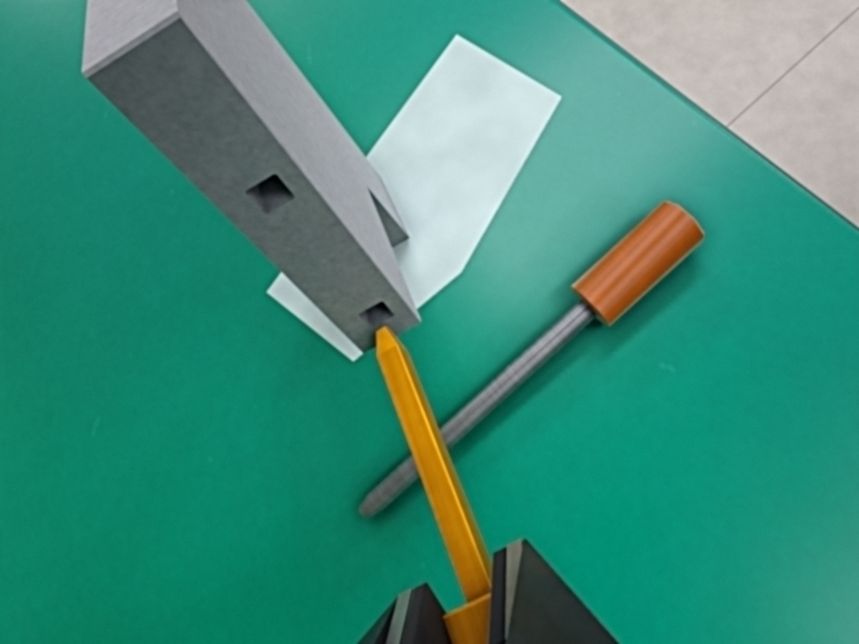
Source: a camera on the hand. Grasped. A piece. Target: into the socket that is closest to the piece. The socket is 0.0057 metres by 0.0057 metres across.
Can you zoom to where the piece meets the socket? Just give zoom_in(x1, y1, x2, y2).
zoom_in(310, 300, 510, 500)
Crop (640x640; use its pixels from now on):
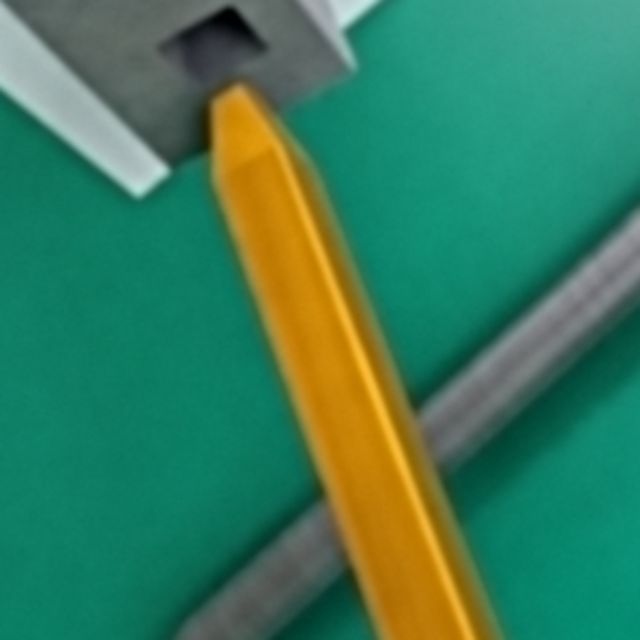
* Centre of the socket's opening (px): (212, 47)
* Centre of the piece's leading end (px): (234, 96)
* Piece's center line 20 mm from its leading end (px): (338, 371)
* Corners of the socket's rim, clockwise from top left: (152, 46), (231, 2), (271, 49), (194, 91)
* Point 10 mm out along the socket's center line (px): (253, 166)
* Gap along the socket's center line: 0.003 m
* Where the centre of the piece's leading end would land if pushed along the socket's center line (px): (223, 65)

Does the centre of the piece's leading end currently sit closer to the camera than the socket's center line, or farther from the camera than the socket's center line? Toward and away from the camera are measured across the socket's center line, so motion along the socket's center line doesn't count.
Farther

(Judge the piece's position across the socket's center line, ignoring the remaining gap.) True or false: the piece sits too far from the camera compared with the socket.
True

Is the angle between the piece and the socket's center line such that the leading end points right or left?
Left

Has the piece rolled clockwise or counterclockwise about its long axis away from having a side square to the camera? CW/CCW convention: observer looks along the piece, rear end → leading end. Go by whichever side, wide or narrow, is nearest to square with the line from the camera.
Counterclockwise

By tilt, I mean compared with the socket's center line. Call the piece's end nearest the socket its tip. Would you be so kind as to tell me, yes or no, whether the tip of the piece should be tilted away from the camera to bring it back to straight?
Yes
